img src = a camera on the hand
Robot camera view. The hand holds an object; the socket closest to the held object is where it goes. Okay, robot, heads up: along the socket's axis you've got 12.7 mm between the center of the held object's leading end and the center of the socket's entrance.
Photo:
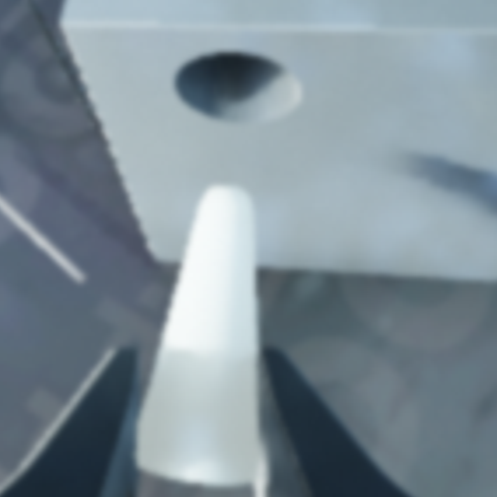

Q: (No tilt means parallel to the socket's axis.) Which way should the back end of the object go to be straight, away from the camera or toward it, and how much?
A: Toward the camera, 22 degrees.
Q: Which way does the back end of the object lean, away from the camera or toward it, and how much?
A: Away from the camera, 22 degrees.
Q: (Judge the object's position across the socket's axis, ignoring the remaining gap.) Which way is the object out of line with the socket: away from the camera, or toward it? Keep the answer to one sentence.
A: It is out of line away from the camera.
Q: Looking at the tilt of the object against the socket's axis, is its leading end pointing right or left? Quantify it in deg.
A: 1° right
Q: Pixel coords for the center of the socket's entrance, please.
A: (237, 89)
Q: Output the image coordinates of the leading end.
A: (229, 186)
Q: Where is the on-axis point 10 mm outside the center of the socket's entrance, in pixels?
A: (230, 157)
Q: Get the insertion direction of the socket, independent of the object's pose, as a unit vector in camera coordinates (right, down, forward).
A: [0.12, -0.84, 0.54]
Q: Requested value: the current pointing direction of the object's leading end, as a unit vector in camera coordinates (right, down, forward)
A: [0.13, -0.98, 0.18]
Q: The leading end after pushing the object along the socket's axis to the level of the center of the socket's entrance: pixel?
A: (238, 100)
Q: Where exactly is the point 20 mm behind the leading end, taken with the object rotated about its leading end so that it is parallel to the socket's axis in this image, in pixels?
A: (211, 344)
